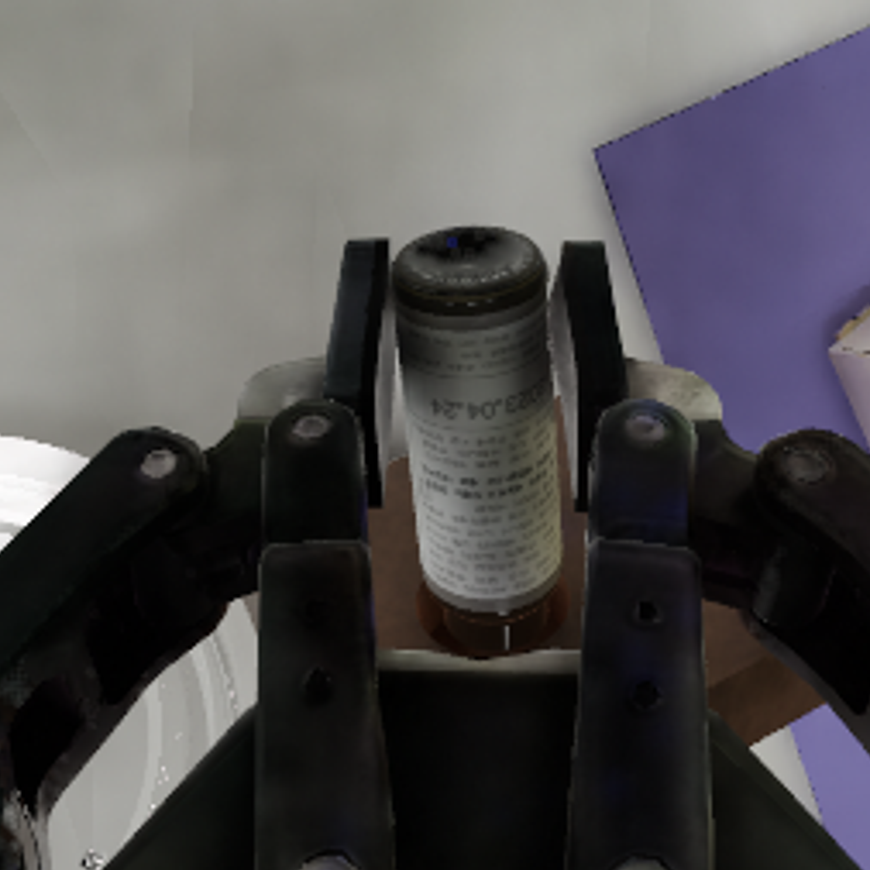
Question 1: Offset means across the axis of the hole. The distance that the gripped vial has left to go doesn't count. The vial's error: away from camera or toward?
Toward the camera.

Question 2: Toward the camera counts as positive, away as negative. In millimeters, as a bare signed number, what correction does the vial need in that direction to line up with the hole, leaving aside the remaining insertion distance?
-7.6

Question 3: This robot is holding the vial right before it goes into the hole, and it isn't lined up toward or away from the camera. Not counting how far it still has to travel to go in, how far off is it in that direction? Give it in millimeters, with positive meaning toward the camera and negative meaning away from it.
+7.6 mm
